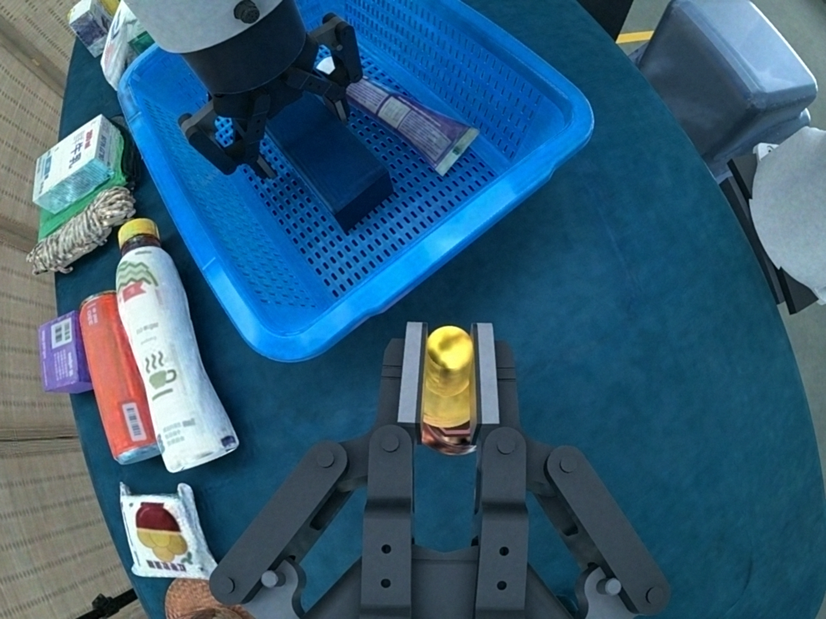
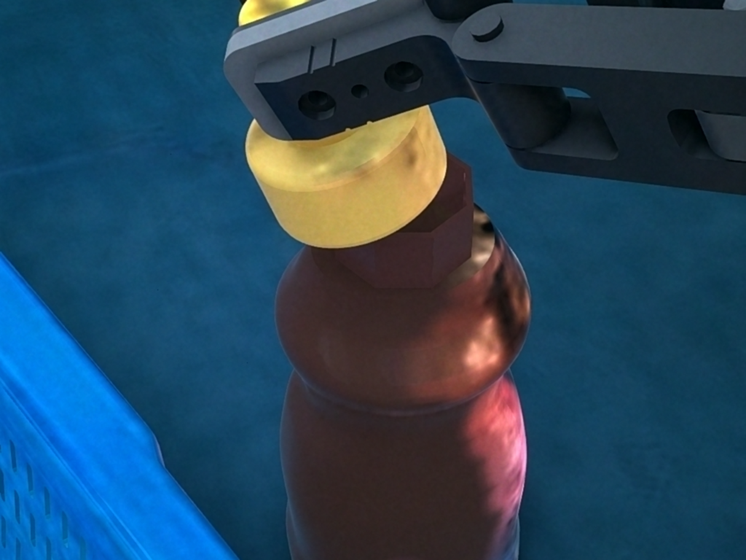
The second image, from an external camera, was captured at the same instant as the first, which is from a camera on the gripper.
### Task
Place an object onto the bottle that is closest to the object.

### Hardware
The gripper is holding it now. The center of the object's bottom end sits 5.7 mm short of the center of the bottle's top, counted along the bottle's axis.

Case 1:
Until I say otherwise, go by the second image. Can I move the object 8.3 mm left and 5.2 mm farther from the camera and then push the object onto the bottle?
Not yet. That move goes the wrong way. Swing the object's tail end 18° right and 2° closer to the camera, pivoting on its leading end. Move the object 8.3 mm right and 5.2 mm farther from the camera. Then slide it straight on.
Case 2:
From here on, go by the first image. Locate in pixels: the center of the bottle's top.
[457, 406]
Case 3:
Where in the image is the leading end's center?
[445, 388]
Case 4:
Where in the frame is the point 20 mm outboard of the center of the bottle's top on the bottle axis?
[458, 408]
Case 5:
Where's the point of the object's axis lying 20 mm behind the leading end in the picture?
[446, 372]
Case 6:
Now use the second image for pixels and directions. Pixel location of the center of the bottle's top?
[404, 187]
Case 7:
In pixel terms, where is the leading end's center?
[362, 185]
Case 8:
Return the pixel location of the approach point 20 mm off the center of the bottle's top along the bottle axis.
[404, 112]
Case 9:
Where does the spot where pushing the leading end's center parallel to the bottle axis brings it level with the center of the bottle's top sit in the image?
[362, 206]
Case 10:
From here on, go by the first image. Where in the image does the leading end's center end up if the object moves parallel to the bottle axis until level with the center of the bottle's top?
[444, 388]
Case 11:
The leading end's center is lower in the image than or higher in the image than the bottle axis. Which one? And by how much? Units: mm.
8.2 mm higher
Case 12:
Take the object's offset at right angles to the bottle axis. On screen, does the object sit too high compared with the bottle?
Yes
